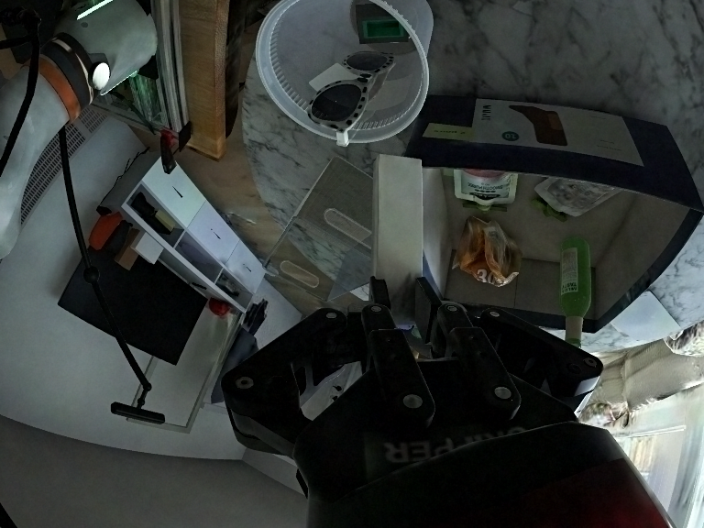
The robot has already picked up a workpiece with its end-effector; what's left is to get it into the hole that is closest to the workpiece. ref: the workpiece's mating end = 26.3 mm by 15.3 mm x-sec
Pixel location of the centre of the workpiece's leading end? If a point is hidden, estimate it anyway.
(397, 160)
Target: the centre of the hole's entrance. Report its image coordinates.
(383, 28)
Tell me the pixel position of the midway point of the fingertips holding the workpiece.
(396, 292)
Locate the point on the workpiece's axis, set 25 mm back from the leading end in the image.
(397, 200)
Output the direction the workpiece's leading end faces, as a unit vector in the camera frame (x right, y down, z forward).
[0.03, -1.00, 0.08]
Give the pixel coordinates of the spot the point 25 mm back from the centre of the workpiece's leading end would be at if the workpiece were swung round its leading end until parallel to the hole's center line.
(399, 199)
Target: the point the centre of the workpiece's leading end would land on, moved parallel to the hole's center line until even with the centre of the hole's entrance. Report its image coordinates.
(383, 28)
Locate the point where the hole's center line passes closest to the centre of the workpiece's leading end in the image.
(397, 161)
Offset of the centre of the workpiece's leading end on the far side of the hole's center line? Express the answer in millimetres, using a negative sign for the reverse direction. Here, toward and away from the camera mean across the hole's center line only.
-0.6
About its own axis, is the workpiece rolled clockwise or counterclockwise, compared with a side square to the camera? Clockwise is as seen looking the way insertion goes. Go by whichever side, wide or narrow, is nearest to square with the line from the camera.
Clockwise
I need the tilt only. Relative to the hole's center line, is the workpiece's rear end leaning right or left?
Left
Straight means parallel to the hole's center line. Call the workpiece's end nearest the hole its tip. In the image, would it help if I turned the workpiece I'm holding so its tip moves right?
No
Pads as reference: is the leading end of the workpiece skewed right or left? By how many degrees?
1° right
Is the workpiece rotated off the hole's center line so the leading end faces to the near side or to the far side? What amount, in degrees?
3° to the near side
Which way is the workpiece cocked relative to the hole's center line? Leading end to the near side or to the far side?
Near side
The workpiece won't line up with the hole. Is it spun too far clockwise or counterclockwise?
It's spun 16° too far clockwise.
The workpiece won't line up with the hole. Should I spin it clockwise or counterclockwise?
Spin it 16° counterclockwise.
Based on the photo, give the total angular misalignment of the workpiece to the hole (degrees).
5
